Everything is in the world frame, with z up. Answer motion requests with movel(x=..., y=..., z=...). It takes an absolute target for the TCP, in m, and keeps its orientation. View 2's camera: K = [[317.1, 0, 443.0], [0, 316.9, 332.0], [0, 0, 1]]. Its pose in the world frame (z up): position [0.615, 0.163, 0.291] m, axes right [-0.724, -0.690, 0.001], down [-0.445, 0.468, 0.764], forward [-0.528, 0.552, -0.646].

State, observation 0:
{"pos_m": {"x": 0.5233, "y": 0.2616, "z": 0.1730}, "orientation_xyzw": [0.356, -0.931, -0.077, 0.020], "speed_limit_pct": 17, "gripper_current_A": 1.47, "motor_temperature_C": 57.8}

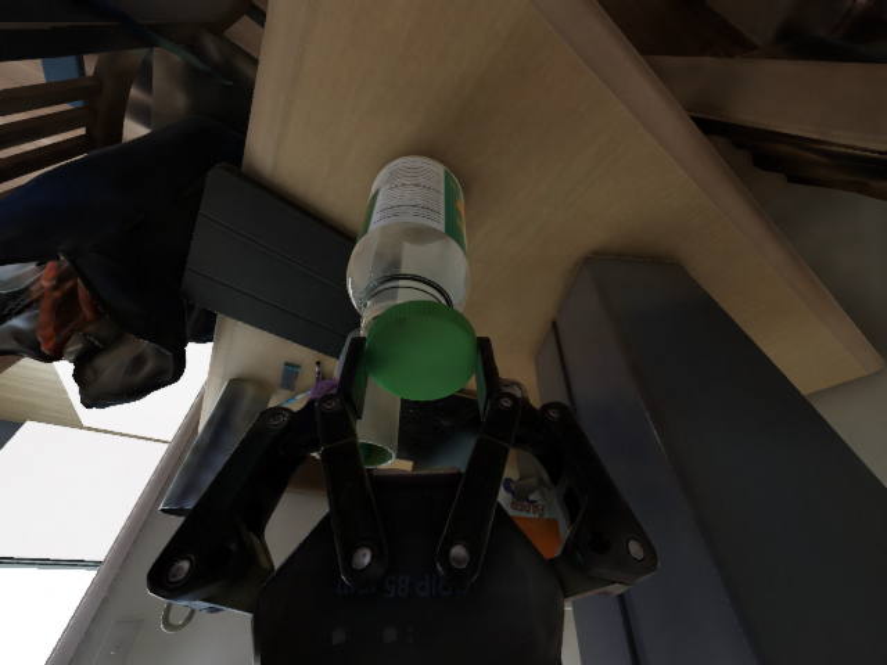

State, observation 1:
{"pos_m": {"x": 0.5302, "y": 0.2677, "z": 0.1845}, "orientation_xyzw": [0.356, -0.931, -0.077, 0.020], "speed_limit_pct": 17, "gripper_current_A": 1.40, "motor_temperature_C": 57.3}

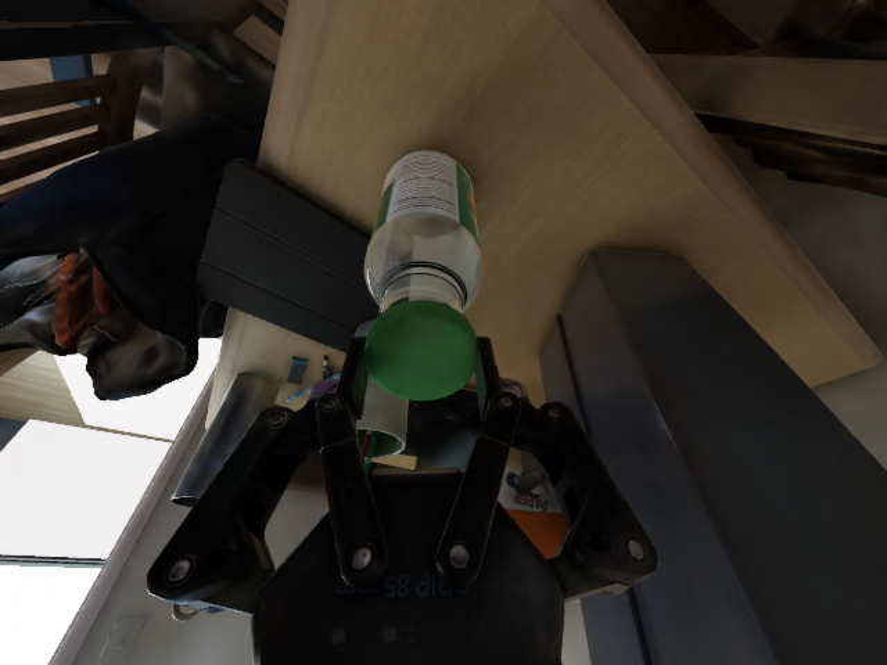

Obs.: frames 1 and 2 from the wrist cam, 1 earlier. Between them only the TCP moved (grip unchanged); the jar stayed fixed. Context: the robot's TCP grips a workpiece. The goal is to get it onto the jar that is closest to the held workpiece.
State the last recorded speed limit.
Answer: 17%
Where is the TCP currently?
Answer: {"x": 0.5302, "y": 0.2677, "z": 0.1845}
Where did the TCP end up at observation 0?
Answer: {"x": 0.5233, "y": 0.2616, "z": 0.1730}
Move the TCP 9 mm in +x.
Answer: movel(x=0.5392, y=0.2677, z=0.1845)
